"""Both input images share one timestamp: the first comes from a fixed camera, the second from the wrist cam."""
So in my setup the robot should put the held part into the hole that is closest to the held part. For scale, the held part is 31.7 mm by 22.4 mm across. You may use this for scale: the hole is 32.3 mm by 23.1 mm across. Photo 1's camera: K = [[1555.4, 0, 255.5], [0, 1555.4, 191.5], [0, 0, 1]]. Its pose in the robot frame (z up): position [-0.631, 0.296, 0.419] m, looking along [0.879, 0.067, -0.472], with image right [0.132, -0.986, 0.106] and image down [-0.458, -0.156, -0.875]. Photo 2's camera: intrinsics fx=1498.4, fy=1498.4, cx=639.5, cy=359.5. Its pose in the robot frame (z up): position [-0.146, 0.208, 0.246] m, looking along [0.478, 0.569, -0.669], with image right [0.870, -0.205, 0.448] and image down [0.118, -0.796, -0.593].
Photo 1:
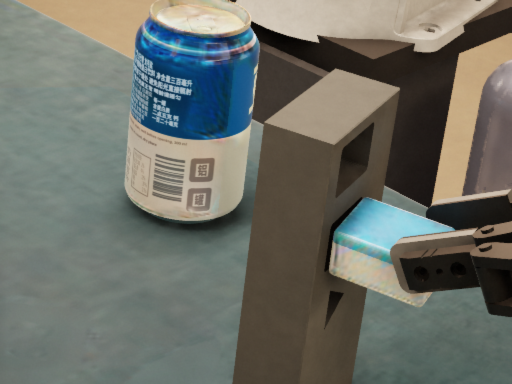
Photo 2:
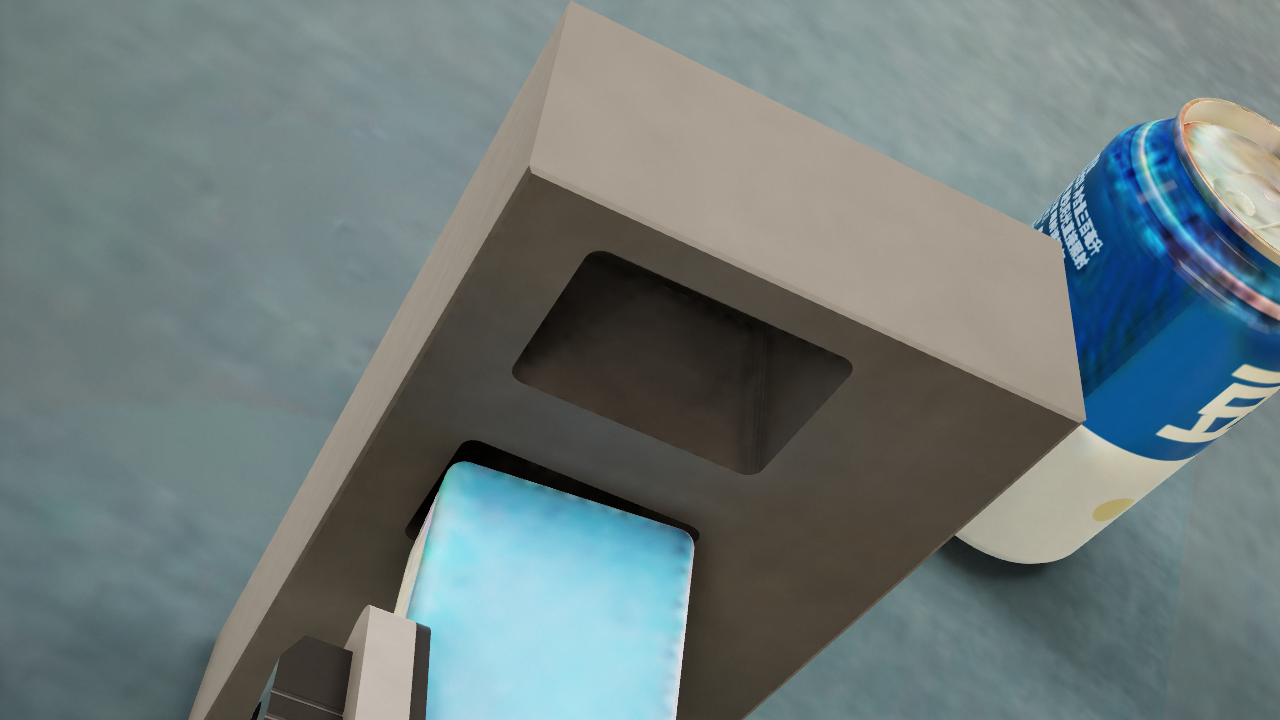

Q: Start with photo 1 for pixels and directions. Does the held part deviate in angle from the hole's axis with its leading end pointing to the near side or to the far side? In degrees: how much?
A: 1° to the near side
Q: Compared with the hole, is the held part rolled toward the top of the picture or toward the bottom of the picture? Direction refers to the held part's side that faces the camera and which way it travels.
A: Down
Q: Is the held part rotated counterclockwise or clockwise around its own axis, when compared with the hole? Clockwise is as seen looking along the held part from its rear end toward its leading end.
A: Counterclockwise
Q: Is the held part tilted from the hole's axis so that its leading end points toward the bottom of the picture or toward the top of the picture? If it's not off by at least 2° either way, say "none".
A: none
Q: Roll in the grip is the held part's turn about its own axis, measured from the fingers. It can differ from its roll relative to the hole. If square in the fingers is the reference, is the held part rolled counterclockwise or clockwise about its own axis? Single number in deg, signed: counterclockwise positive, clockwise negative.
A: 6
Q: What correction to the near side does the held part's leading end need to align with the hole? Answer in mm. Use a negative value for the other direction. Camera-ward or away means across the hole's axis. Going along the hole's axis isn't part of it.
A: 0.0
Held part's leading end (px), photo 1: (345, 233)
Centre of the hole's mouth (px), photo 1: (343, 234)
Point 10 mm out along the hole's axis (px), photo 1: (365, 241)
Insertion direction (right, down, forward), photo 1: [-0.88, -0.30, 0.36]
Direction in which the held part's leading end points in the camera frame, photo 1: [-0.88, -0.32, 0.35]
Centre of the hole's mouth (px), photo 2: (550, 533)
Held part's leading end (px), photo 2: (551, 539)
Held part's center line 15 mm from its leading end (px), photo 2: (531, 640)
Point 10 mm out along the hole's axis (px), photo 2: (538, 598)
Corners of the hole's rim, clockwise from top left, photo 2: (466, 435), (705, 531), (623, 620), (400, 535)
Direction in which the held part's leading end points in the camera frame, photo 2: [0.11, -0.73, 0.68]
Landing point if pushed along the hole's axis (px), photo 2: (552, 533)
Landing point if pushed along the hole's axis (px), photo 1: (343, 233)
